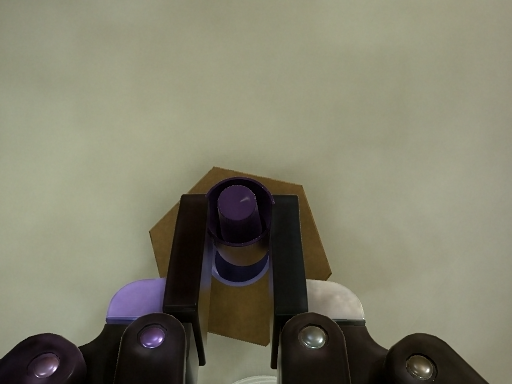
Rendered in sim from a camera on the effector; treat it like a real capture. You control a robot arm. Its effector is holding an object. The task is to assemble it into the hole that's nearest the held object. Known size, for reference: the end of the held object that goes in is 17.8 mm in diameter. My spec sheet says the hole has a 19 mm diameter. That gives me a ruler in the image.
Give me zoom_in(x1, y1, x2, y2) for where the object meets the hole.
zoom_in(180, 170, 320, 310)
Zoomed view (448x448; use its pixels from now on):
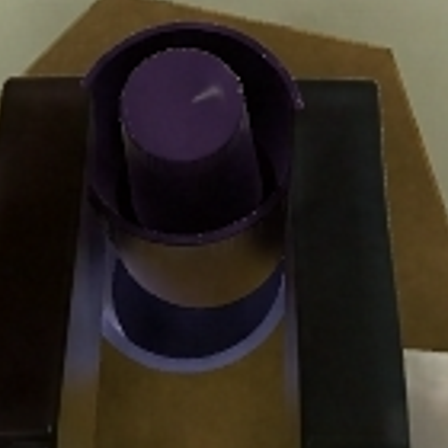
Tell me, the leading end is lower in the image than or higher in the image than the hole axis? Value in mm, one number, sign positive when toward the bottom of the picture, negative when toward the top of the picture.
-0.9
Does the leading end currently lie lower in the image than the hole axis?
no
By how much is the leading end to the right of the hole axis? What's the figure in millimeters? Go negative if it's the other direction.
+2.6
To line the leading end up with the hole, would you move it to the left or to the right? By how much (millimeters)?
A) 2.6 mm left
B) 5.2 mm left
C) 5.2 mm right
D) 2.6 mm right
A
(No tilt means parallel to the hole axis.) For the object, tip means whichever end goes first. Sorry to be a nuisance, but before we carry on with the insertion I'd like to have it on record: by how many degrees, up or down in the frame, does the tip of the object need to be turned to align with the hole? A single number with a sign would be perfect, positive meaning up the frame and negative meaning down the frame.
+8°
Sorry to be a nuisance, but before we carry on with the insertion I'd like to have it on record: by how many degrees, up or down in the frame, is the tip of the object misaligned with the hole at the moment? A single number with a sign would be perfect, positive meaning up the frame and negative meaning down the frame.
-8°
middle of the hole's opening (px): (186, 261)
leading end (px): (202, 223)
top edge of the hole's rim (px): (187, 165)
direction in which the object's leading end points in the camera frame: [0.03, 0.40, 0.92]
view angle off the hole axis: 10°
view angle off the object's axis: 19°
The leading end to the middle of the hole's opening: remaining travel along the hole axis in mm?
Can't tell exactly when looking along the axis: probably 2 to 19 mm. A look from the side would help.
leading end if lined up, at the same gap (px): (173, 234)
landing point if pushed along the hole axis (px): (213, 251)
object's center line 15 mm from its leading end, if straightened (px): (188, 189)
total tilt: 8°
